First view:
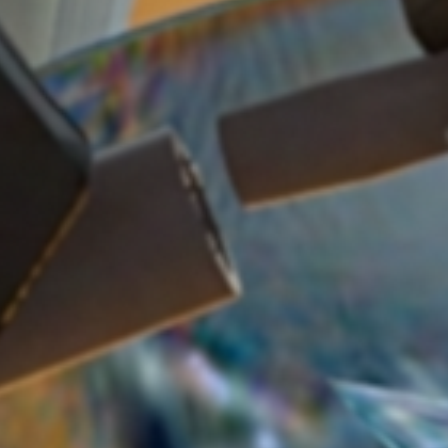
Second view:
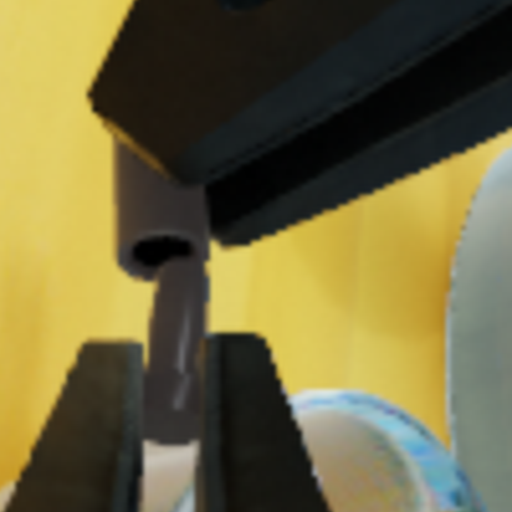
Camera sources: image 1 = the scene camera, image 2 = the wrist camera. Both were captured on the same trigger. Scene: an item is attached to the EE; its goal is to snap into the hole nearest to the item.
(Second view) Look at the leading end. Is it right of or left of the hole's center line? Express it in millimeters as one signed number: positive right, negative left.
1.8
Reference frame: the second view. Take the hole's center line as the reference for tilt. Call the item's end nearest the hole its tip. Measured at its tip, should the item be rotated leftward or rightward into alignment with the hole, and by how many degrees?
Leftward, 6°
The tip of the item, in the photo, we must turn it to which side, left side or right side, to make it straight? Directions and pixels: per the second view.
left
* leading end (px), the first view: (231, 162)
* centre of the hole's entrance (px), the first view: (204, 211)
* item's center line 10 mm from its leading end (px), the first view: (438, 104)
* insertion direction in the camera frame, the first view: [-0.93, 0.36, -0.01]
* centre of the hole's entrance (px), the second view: (163, 256)
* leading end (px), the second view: (183, 273)
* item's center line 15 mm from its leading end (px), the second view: (169, 417)
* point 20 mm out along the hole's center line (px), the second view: (168, 452)
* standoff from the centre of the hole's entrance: 1.9 mm
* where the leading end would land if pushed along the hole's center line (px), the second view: (182, 256)
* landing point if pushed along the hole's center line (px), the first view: (191, 177)
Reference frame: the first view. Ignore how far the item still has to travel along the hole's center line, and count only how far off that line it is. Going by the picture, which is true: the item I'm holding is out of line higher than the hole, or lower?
higher
